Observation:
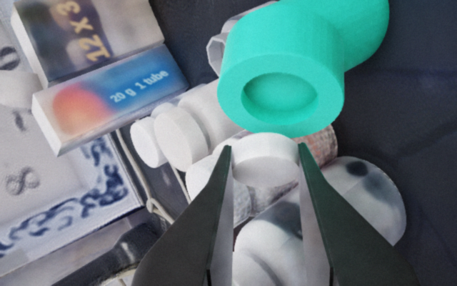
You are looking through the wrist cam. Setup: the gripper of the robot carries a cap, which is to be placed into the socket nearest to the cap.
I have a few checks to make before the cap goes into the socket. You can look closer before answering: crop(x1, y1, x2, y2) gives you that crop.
crop(200, 20, 380, 200)
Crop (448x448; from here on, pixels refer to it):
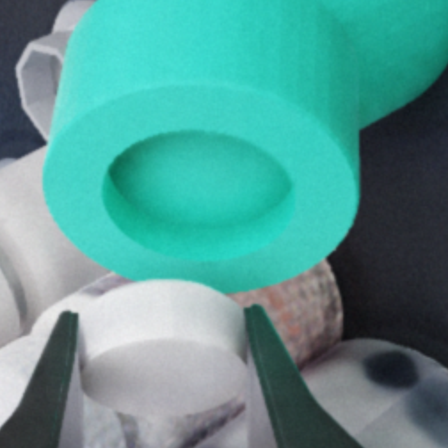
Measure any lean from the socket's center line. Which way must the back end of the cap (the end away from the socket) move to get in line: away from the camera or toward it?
Toward it
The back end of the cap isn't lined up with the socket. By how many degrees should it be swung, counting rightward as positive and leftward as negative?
-8°
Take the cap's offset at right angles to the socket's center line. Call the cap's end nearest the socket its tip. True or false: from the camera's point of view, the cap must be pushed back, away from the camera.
False
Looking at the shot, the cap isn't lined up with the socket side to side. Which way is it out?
Left
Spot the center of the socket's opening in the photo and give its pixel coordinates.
[197, 199]
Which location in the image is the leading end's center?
[160, 319]
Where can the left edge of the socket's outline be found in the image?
[100, 190]
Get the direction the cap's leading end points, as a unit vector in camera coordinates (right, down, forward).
[0.00, -0.86, 0.51]
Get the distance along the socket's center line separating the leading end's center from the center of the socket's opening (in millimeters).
11.4 mm
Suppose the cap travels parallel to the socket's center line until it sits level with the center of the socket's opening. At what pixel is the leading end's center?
[166, 263]
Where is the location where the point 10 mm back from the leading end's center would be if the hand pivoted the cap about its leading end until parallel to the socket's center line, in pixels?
[154, 371]
